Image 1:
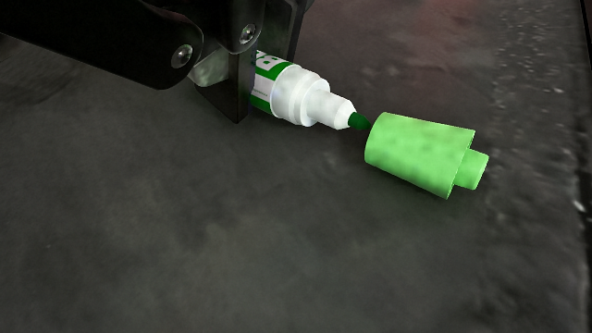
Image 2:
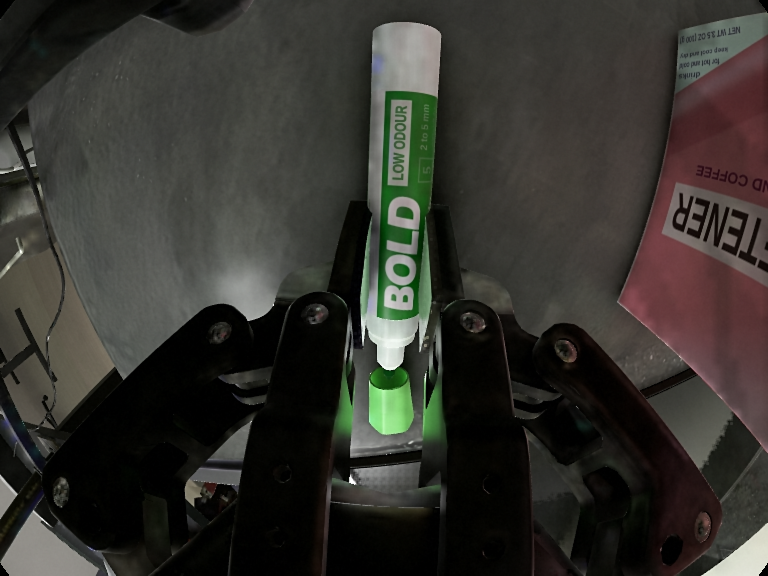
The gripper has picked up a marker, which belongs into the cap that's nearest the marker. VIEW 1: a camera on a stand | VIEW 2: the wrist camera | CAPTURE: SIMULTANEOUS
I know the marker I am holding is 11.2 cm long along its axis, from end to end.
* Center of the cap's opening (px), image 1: [376, 137]
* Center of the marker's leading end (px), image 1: [369, 126]
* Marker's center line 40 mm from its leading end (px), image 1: [266, 82]
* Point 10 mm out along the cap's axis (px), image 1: [345, 127]
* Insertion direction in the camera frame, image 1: [0.82, 0.35, -0.45]
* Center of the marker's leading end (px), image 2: [388, 378]
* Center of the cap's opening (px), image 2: [388, 377]
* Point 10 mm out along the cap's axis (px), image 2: [387, 355]
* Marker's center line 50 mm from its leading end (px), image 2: [396, 245]
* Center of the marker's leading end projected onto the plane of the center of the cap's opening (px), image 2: [389, 382]
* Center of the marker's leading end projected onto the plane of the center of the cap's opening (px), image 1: [376, 128]
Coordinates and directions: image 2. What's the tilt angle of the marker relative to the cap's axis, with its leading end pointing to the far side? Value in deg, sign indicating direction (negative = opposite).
+1
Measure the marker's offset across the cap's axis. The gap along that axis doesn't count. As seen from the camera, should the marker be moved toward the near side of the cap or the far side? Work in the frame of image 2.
far
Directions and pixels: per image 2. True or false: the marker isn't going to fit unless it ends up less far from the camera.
False
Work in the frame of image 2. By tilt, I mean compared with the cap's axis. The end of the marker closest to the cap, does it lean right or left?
It leans left.
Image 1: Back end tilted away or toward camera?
away
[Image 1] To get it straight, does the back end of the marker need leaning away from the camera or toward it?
Toward the camera
